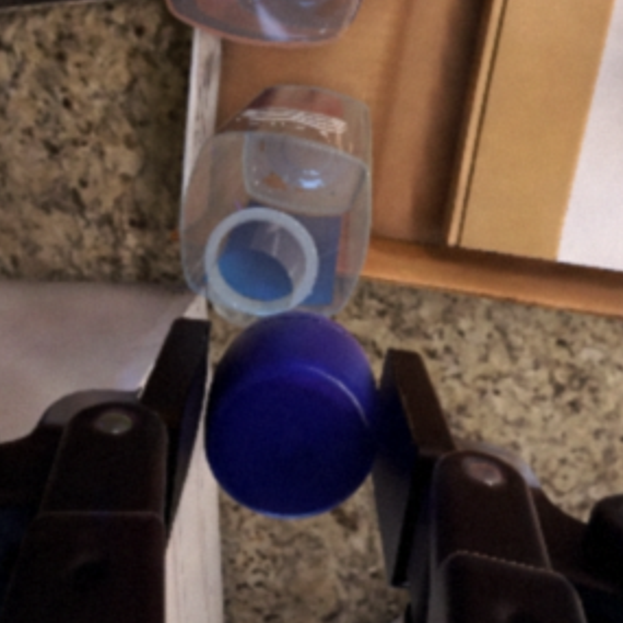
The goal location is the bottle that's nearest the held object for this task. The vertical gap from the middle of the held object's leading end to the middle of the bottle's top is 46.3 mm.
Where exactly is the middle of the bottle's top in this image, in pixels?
[249, 289]
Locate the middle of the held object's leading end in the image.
[295, 381]
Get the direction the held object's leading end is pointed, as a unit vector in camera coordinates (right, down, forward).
[-0.03, -0.19, 0.98]
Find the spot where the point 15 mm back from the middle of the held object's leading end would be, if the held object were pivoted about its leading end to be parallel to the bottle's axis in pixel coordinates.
[285, 428]
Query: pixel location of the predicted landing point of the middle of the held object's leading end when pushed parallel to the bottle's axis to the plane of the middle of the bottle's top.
[314, 284]
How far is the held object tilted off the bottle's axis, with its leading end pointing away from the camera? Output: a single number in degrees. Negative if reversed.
5
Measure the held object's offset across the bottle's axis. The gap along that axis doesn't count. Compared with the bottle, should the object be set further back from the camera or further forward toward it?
Further back
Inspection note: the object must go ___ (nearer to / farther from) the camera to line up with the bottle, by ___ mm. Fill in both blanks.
Farther from, 6.7 mm
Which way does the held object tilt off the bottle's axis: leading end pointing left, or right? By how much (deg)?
3 deg left
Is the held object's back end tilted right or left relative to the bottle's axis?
right
